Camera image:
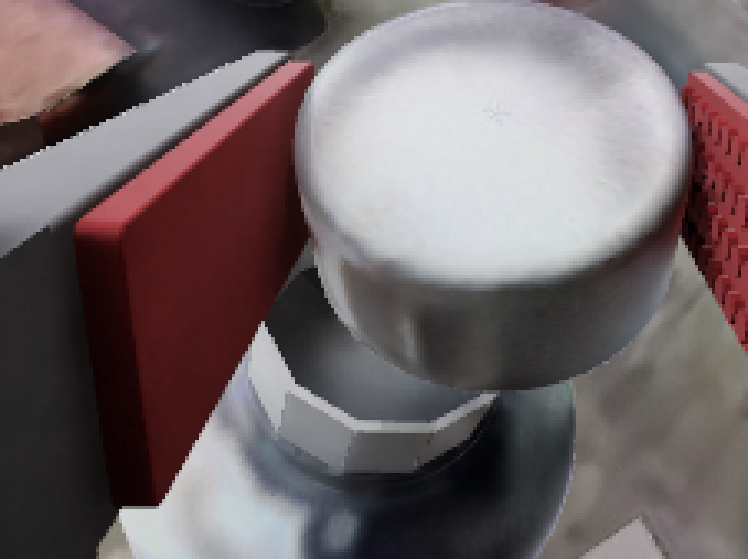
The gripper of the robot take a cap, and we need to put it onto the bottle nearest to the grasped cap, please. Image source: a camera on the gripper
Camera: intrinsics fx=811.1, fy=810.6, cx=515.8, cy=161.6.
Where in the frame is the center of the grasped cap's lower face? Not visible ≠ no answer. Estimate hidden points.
[496, 228]
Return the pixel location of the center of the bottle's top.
[395, 302]
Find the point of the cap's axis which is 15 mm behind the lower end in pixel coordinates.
[498, 156]
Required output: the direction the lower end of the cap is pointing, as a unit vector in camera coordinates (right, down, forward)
[-0.03, 0.65, 0.76]
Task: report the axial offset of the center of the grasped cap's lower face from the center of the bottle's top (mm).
23.6
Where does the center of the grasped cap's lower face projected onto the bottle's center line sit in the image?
[427, 215]
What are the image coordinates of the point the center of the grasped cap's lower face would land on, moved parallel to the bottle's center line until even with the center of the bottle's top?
[455, 312]
